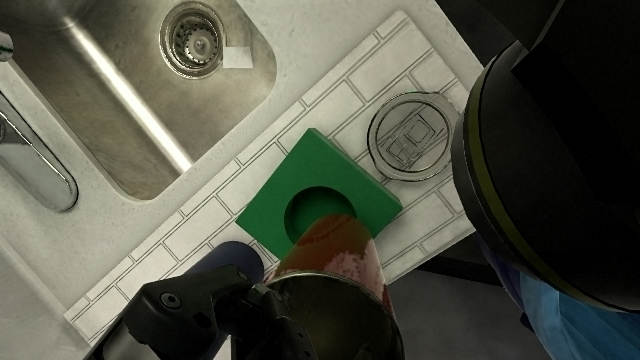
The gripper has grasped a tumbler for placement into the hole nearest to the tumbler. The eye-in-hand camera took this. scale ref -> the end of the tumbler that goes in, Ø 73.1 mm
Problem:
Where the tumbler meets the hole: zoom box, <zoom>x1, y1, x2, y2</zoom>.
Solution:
<zoom>160, 40, 480, 360</zoom>
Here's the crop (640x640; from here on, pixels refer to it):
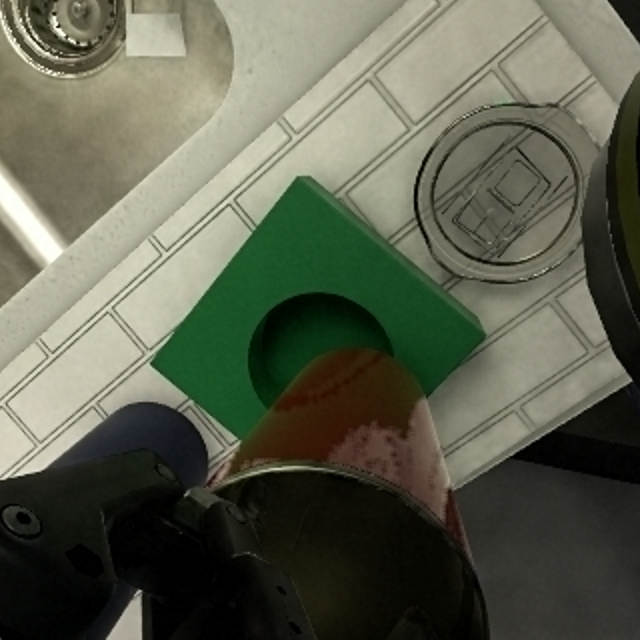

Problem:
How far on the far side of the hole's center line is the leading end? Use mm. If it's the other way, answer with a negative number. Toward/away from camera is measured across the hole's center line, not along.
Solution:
15.6

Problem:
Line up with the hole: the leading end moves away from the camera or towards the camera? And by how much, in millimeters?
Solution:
Towards, 15.6 mm

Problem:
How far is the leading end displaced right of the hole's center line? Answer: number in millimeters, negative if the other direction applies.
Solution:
24.5

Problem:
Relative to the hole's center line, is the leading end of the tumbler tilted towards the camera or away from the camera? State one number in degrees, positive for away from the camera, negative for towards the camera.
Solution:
2

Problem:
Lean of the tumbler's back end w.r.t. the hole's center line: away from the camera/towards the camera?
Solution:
Towards

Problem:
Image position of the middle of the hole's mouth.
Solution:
(320, 365)

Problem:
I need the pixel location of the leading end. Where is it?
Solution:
(356, 415)

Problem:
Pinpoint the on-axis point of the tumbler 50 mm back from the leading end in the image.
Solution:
(346, 461)

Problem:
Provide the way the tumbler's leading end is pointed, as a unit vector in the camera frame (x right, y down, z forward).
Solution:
[0.14, -0.15, 0.98]

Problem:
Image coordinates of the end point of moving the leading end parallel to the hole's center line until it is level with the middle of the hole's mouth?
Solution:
(358, 408)

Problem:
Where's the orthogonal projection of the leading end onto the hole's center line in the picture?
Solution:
(317, 370)
